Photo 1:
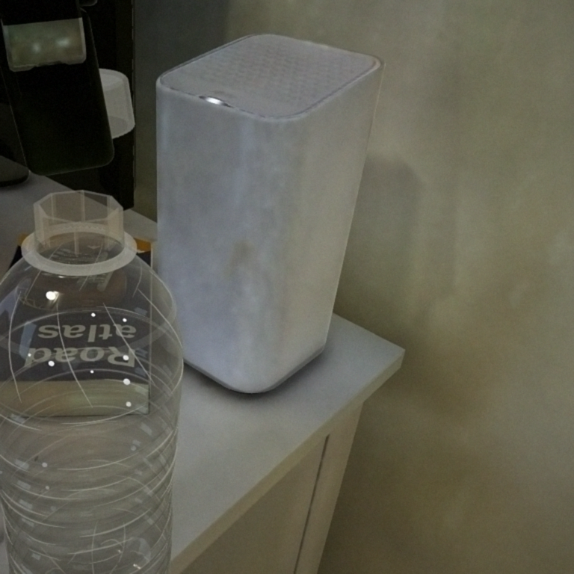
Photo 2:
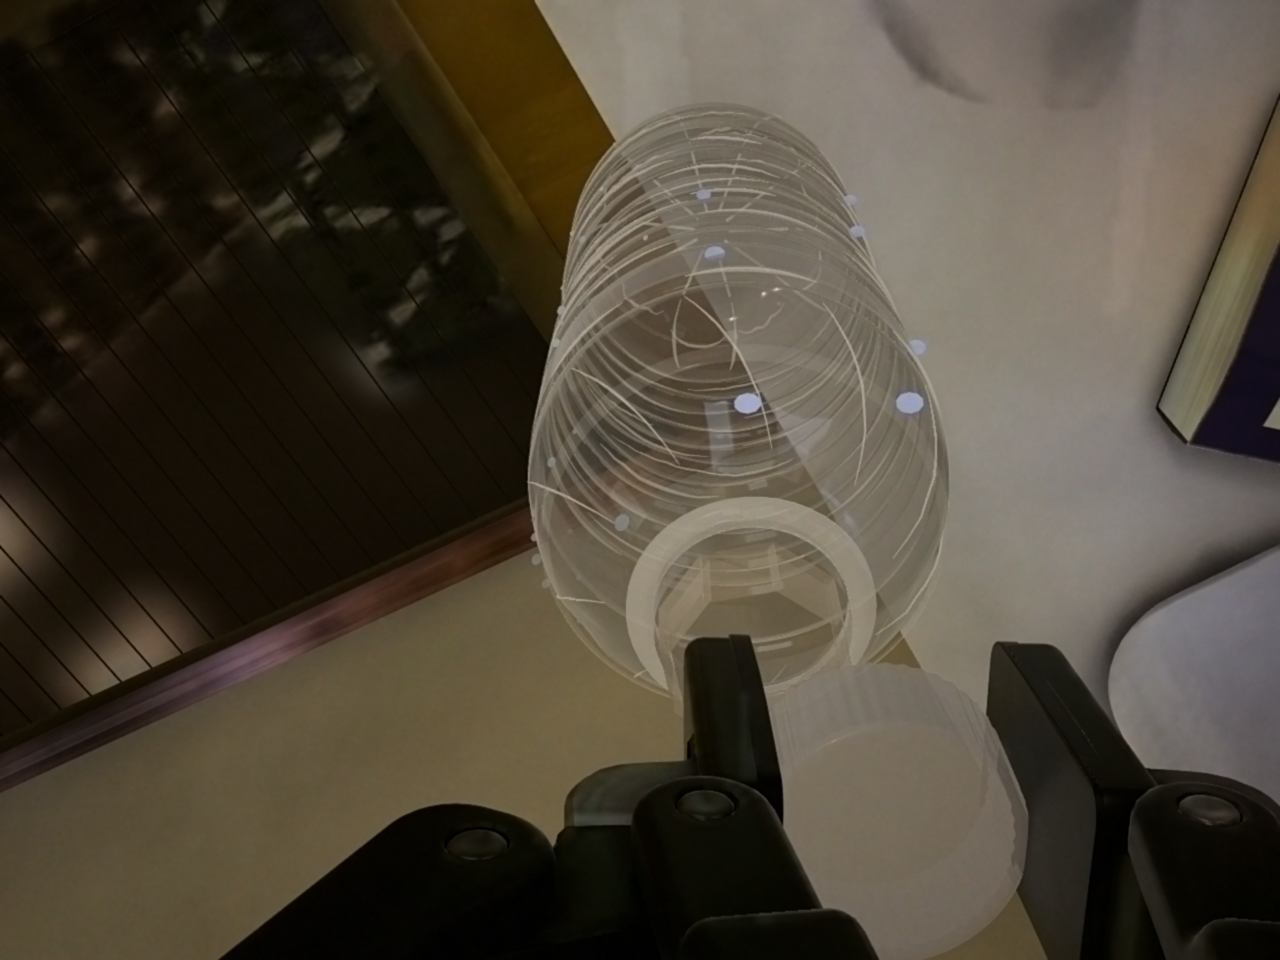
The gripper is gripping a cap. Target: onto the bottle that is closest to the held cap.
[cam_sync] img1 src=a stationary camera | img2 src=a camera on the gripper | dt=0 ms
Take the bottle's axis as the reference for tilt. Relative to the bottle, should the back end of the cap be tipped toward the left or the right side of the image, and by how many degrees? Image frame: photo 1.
Toward the right side, 8 degrees

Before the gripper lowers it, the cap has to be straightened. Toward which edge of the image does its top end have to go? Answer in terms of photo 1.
Right

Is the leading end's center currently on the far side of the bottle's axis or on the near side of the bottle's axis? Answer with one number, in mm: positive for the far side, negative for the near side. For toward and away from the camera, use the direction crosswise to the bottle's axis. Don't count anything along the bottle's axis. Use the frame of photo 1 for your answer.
11.9
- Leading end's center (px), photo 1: (82, 127)
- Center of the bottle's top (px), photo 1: (79, 206)
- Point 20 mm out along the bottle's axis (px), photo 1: (76, 136)
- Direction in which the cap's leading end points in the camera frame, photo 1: [-0.01, 0.84, 0.54]
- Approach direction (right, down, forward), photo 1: [-0.14, 0.86, 0.50]
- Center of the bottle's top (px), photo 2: (756, 665)
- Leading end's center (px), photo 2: (871, 782)
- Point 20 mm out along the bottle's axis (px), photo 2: (766, 766)
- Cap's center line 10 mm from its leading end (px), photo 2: (885, 831)
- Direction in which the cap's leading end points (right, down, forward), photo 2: [0.00, -0.31, 0.95]
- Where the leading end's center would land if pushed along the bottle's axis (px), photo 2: (852, 686)
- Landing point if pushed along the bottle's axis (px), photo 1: (84, 190)
